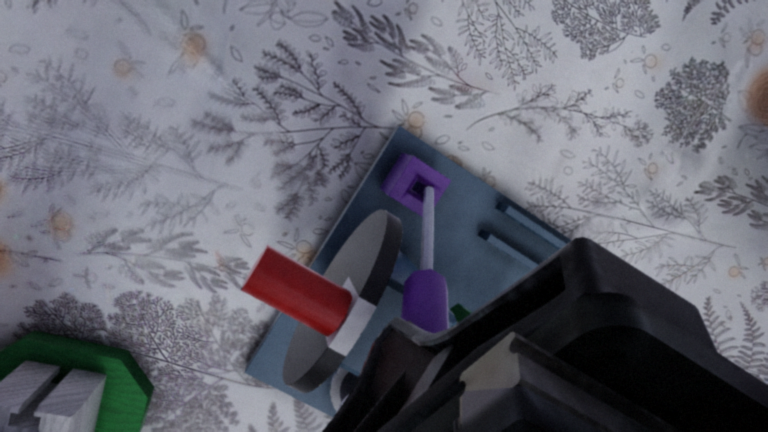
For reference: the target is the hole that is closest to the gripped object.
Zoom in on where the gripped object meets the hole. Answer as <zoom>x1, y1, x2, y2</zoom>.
<zoom>390, 130, 490, 230</zoom>
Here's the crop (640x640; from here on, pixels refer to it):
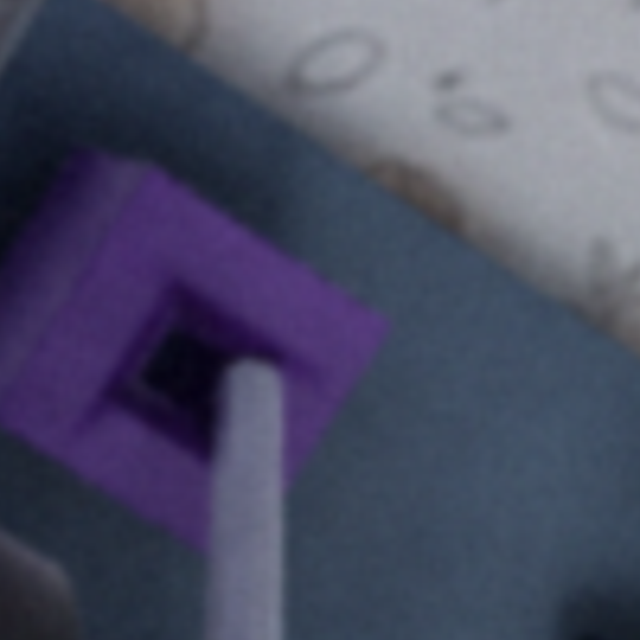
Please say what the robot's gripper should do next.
Tilt the gripped object's back end 13.4 deg right and 19.7 deg toward the top of the picture, pivoting on its leading end. Shift the gripped object 2.0 mm left and 0.8 mm toward the bottom of the picture. Then guide it straight in.
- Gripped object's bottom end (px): (249, 378)
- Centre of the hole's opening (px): (193, 371)
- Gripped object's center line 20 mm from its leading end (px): (246, 492)
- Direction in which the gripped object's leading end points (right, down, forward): [0.09, -0.49, 0.87]
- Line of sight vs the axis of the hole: 14.4 deg
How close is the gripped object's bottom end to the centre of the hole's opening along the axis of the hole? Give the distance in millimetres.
Can't tell exactly from nearly end-on: probably 5 to 35 mm. A side view would help.
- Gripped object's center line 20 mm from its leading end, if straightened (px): (311, 408)
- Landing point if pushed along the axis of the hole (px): (216, 361)
